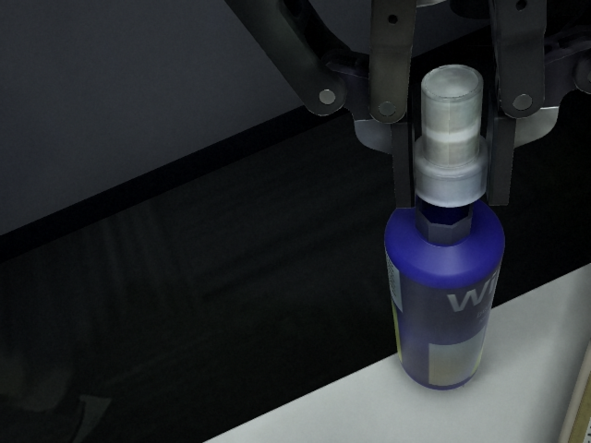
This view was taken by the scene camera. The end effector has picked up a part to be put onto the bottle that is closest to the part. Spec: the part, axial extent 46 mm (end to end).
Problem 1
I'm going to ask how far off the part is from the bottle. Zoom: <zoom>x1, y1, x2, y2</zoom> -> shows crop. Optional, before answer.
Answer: <zoom>341, 20, 591, 270</zoom>
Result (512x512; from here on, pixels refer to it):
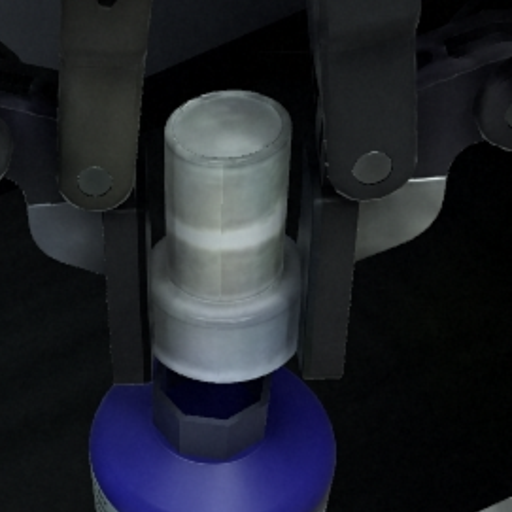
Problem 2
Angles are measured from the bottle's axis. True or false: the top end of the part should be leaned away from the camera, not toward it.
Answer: False
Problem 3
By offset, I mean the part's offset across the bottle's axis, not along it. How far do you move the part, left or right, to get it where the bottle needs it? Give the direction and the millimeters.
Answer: 1.2 mm left
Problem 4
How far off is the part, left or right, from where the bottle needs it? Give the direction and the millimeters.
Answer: 1.2 mm right
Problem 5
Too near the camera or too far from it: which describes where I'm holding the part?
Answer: Too far from it.
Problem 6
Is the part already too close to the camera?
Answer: No
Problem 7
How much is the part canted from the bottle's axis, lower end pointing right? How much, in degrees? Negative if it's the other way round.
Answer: 1
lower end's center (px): (222, 326)
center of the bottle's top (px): (212, 378)
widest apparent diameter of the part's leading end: 160 px
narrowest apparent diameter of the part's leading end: 111 px
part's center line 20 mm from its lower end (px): (224, 245)
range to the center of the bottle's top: 21.7 cm
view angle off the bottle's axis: 37°
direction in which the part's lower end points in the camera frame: [0.20, 0.64, 0.74]
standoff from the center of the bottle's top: 12.7 mm
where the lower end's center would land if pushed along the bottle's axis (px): (219, 367)
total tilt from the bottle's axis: 4°
